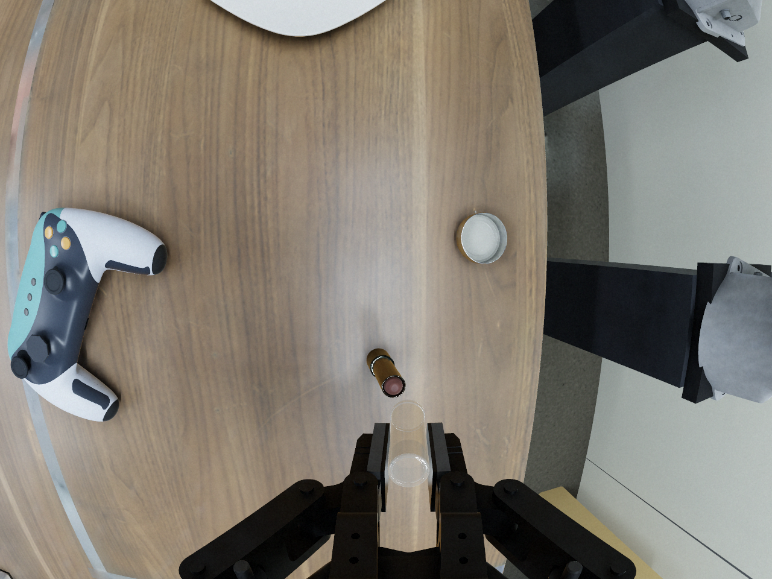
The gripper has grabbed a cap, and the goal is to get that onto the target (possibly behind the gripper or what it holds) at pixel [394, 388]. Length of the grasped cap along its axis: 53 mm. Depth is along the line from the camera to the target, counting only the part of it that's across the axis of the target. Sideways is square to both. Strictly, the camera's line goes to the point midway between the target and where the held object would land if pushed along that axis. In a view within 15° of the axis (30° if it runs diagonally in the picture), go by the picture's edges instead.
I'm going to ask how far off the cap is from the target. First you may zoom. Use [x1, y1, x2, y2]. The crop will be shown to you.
[360, 350, 460, 450]
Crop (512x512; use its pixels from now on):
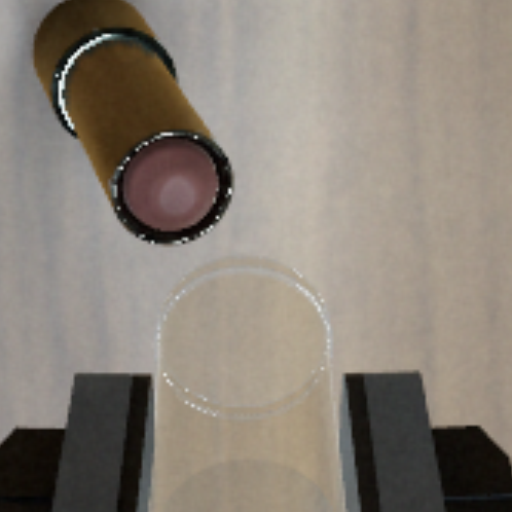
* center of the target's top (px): [178, 197]
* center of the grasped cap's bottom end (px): [243, 332]
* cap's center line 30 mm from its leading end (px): [246, 480]
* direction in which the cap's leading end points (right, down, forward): [0.04, -0.14, 0.99]
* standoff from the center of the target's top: 32.0 mm
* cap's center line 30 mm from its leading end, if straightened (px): [322, 467]
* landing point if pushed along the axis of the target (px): [179, 220]
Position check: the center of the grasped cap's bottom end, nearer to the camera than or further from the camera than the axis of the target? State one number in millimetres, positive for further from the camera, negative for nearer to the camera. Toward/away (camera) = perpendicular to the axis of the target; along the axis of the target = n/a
2.7
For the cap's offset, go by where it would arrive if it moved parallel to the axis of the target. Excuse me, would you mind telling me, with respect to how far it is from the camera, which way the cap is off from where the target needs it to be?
Too far from the camera
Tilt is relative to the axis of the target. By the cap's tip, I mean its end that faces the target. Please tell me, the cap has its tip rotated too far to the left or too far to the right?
Too far to the right.
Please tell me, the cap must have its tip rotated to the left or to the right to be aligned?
To the left.
